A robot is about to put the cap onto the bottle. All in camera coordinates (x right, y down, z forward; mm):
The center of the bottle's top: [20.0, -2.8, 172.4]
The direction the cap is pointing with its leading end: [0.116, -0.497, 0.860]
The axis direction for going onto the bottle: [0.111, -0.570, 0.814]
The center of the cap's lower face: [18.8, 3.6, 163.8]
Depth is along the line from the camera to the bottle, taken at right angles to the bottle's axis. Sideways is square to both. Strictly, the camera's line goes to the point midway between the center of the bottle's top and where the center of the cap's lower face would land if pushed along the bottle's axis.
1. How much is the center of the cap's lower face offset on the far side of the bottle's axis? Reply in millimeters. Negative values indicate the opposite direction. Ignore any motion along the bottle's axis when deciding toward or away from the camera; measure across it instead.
0

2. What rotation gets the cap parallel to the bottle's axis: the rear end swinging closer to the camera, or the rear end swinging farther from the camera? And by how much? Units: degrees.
5.0° farther

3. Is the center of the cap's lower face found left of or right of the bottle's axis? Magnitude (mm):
0 mm
